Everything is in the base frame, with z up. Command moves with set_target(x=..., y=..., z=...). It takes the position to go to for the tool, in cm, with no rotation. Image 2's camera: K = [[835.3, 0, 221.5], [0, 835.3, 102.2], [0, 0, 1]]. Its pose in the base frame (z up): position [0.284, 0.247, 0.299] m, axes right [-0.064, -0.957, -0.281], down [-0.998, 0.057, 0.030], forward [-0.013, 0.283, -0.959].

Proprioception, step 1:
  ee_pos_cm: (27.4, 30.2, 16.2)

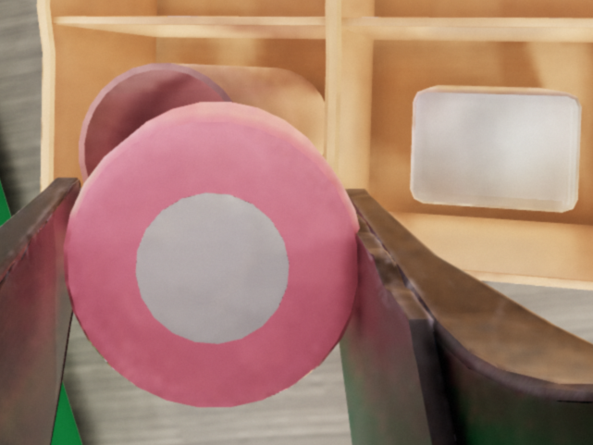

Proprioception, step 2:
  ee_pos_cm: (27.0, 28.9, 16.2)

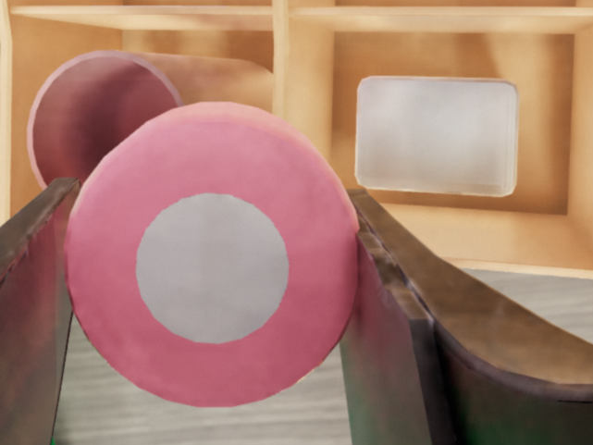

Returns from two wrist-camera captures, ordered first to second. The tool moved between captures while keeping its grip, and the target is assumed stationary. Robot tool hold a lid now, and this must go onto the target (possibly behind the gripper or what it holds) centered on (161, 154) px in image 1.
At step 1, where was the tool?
(27.4, 30.2, 16.2)
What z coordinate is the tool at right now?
16.2 cm
